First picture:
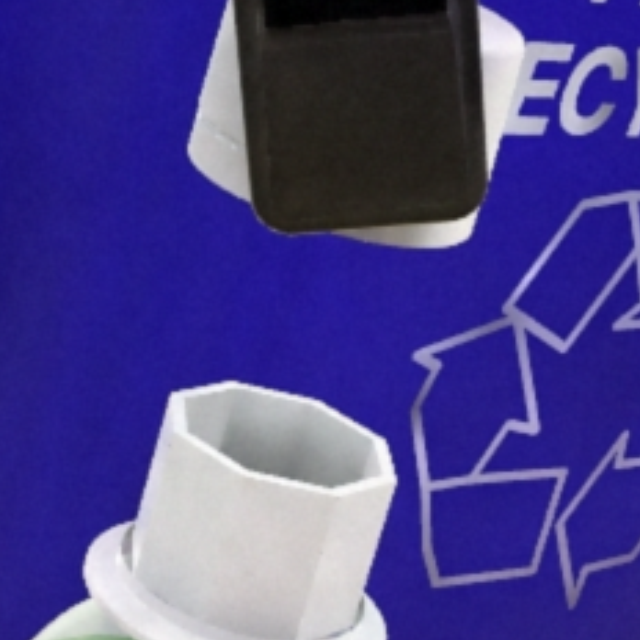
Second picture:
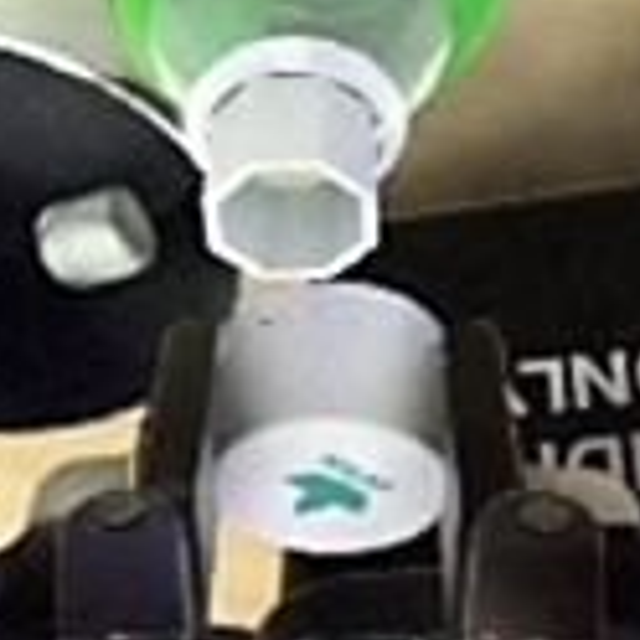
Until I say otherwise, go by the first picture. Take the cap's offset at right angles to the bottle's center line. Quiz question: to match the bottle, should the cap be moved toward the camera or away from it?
Toward it
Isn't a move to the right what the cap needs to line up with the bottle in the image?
Yes
